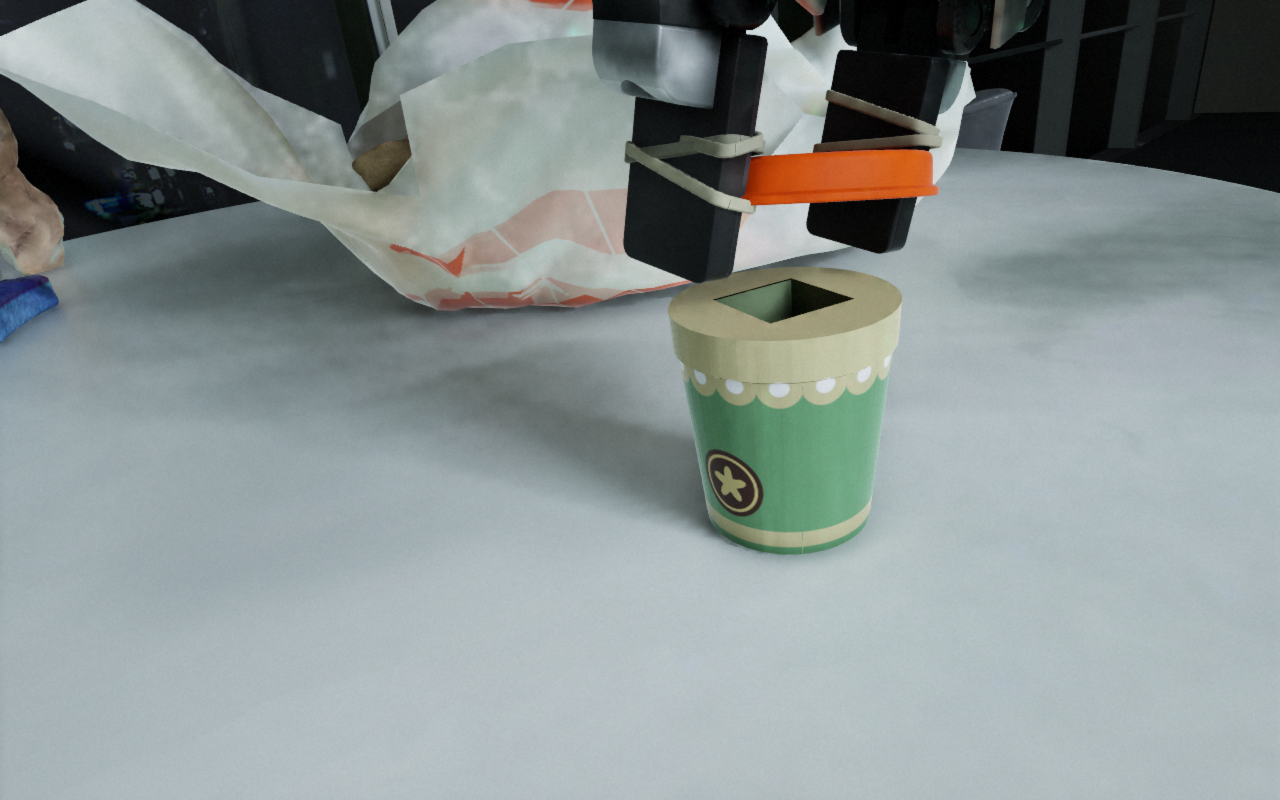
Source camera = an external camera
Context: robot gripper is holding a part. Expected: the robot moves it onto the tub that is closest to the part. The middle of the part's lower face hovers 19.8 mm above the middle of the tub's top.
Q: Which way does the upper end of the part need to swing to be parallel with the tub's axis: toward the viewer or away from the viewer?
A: Toward

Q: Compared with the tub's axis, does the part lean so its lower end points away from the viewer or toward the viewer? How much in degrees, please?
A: 10.5° toward

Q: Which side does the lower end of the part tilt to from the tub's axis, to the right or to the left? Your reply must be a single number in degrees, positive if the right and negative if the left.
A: -1.4

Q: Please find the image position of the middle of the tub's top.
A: (781, 299)

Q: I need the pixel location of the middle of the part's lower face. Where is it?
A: (791, 201)

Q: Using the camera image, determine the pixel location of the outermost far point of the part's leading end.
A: (790, 200)

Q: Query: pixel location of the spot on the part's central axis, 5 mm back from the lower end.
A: (792, 174)

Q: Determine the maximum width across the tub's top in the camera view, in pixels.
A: 234

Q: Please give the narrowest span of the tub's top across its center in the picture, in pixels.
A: 73

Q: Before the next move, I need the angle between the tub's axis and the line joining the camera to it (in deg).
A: 71.7

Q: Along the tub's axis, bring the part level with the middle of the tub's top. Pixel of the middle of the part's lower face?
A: (793, 301)

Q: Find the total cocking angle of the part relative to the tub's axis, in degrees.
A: 10.6
